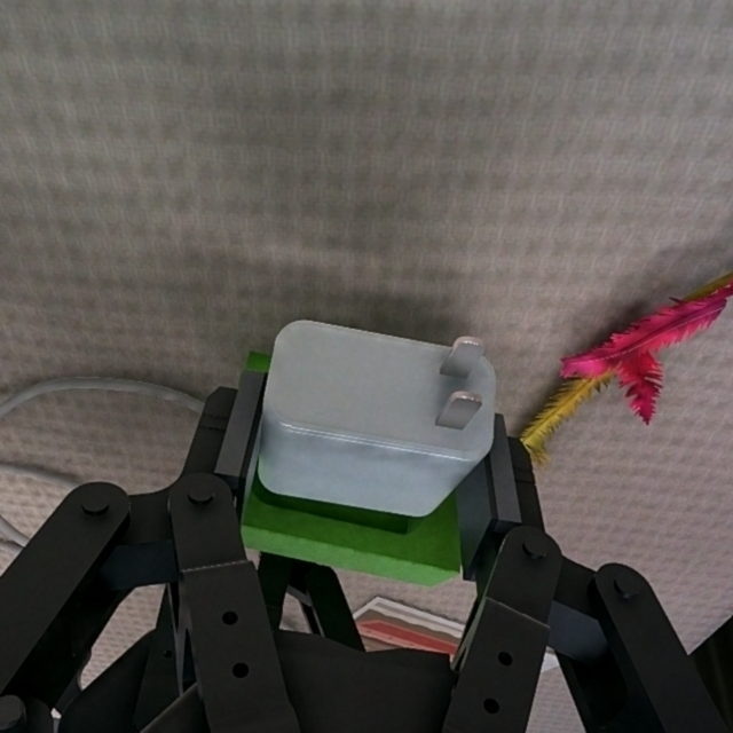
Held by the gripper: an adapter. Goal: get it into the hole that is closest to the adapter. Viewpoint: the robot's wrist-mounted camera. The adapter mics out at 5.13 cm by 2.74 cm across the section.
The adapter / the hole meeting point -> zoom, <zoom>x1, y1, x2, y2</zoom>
<zoom>190, 270, 560, 640</zoom>
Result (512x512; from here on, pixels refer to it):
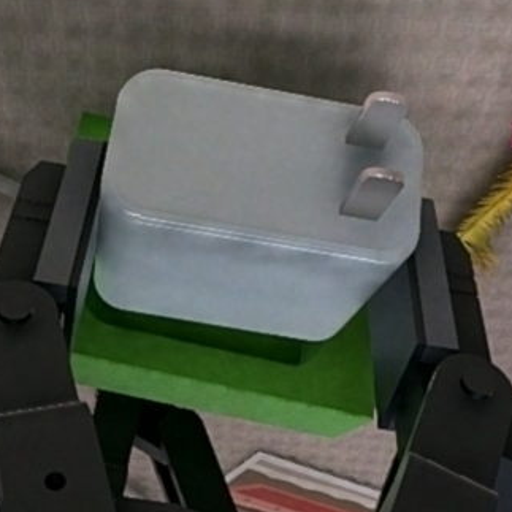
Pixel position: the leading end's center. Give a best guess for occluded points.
[224, 262]
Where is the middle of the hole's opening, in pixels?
[212, 279]
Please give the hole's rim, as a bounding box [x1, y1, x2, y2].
[76, 190, 336, 371]
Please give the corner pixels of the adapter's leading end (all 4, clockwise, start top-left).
[113, 181], [350, 223], [340, 347], [88, 305]
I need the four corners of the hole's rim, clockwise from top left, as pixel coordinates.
[107, 190], [336, 245], [319, 371], [76, 317]
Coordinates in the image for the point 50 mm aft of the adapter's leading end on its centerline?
[267, 165]
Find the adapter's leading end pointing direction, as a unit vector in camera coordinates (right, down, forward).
[-0.16, 0.43, 0.89]
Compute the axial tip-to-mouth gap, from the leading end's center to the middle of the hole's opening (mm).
13.3 mm
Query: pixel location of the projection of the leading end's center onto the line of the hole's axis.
[225, 262]
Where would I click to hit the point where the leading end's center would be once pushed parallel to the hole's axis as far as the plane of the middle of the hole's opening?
[212, 280]
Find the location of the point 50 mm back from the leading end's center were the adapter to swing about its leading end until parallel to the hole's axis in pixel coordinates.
[289, 173]
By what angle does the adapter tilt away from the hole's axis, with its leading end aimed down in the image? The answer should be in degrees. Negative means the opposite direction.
1.3
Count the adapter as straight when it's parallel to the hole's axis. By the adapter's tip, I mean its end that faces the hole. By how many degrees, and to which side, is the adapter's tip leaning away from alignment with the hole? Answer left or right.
4.0 degrees, right
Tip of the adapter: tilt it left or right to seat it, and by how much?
Left by 4.0°
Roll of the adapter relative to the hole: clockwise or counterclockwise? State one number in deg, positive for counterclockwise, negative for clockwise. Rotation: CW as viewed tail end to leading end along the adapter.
2.1
